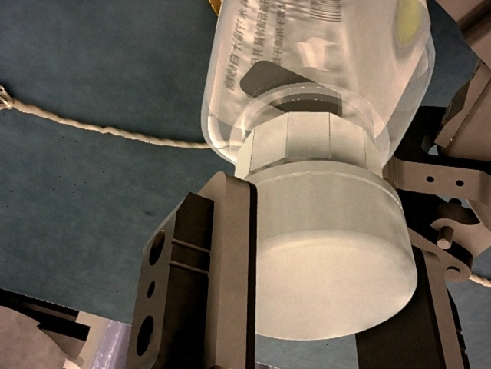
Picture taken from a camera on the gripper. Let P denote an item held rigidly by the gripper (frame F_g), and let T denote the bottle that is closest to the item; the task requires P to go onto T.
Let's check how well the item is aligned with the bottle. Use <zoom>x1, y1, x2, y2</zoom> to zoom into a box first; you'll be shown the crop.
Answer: <zoom>160, 30, 440, 310</zoom>
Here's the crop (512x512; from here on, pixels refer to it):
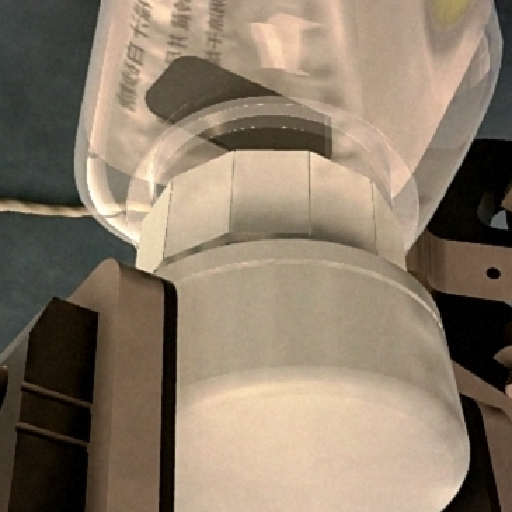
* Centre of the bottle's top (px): (268,331)
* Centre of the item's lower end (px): (267,353)
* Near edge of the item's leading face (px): (271,237)
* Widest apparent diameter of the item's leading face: 348 px
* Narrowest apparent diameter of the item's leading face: 205 px
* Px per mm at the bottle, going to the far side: 5.3
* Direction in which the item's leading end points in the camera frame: [-0.02, -0.76, 0.65]
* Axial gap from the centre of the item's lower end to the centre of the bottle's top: 6.3 mm
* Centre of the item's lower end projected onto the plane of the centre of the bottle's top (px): (268,314)

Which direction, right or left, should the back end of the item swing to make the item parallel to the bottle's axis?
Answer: Left

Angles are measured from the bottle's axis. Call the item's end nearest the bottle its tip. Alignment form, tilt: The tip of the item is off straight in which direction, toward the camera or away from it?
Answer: The tip is off straight by 4° toward the camera.

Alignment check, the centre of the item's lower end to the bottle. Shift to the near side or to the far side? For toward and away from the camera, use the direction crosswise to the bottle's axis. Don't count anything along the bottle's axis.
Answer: Far side

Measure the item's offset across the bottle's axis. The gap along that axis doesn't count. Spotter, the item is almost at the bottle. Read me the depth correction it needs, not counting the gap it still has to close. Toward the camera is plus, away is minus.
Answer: -3.3 mm
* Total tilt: 7°
